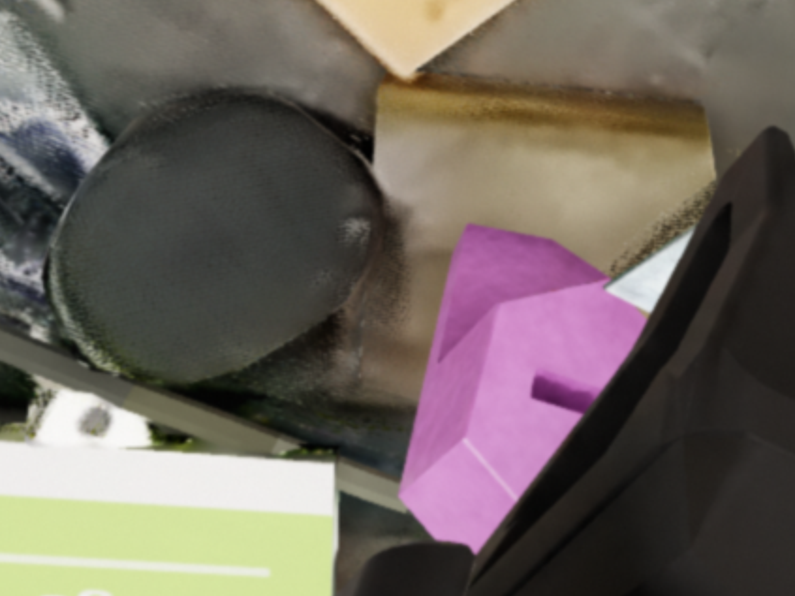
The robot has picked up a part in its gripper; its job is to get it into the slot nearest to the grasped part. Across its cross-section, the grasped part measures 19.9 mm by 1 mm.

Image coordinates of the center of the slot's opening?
(588, 399)
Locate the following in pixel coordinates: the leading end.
(643, 309)
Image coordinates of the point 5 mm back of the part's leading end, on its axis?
(654, 302)
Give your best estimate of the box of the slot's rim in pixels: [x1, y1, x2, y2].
[529, 367, 643, 431]
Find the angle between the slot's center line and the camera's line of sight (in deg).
32
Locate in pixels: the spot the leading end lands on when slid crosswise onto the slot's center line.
(639, 358)
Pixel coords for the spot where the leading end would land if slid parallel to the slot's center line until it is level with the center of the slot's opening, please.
(593, 351)
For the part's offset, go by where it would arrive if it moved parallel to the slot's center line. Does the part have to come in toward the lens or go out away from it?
in
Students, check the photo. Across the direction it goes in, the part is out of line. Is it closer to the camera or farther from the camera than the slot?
Farther
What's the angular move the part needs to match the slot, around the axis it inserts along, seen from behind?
7 degrees counterclockwise
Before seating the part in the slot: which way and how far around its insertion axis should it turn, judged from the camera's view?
counterclockwise 7°
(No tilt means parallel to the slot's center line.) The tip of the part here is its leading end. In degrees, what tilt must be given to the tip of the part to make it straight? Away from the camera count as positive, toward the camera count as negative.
-8°
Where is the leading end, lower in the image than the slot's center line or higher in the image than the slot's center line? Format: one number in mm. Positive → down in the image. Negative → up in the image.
-6.8
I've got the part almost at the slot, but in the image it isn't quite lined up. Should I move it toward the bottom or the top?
bottom
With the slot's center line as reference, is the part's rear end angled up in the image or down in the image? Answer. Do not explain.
down
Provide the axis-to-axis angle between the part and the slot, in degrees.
10
